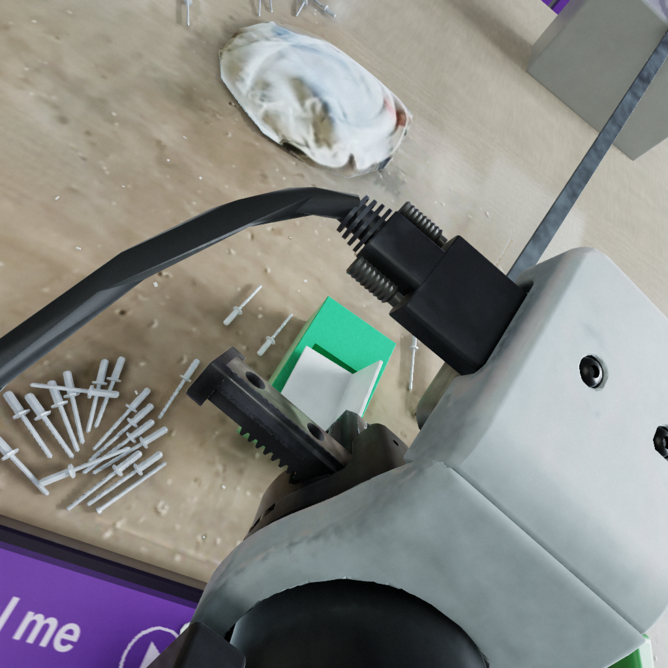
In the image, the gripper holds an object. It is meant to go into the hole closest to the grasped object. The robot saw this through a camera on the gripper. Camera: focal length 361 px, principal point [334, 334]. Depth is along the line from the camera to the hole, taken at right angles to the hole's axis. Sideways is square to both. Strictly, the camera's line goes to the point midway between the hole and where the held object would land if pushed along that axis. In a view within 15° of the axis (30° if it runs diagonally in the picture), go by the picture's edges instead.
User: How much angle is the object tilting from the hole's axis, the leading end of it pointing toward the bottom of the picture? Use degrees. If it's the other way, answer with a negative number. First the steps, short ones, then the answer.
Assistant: Leading end at [315, 392]
30 mm back along its center line: [336, 381]
If it were straight, that would be at [335, 380]
The difference has a component of 1.4 px toward the bottom of the picture
At about 2.08 px/mm, that's 1.4 / 2.08 = 0.7 mm
Its rear end leans asin(0.7 / 30) = 1° that way, so its leading end points toward the top of the picture
So: -1

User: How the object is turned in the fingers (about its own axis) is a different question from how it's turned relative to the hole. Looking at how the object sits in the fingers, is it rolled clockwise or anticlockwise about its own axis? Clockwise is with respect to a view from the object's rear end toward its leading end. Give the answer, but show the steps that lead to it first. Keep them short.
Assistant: Across its leading end, its midline runs from [289, 377] to [340, 407]
Square in the fingers, that would run from [291, 372] to [337, 412]
So it's rolled about 10° anticlockwise
So: Anticlockwise

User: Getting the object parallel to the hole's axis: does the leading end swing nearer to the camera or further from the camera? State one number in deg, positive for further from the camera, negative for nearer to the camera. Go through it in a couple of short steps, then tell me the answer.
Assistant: If it were straight, the object would be seen about 22° from end-on
It's seen about 23° from end-on
Its rear end leans 23 - 22 = 1° further from the camera, so its leading end points nearer to the camera
So: 1

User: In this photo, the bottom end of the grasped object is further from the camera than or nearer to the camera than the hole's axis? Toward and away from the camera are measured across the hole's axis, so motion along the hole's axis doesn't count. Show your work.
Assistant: Leading end at [315, 392], hole at [322, 388]
Gap along the axis ≈ 4.2 mm
Pushed straight in, it lands at [312, 394]
Its miss has a component of 11.7 px nearer to the camera
Scale that way ≈ 1.62 px/mm
Offset = 11.7 / 1.62 = 7.2 mm
So: Nearer

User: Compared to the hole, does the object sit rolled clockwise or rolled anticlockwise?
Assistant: Anticlockwise

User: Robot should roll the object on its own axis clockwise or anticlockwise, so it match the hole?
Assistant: clockwise

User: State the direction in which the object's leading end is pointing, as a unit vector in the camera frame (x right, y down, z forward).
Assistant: [-0.40, 0.32, 0.86]

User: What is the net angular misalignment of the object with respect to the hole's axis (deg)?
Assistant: 2°
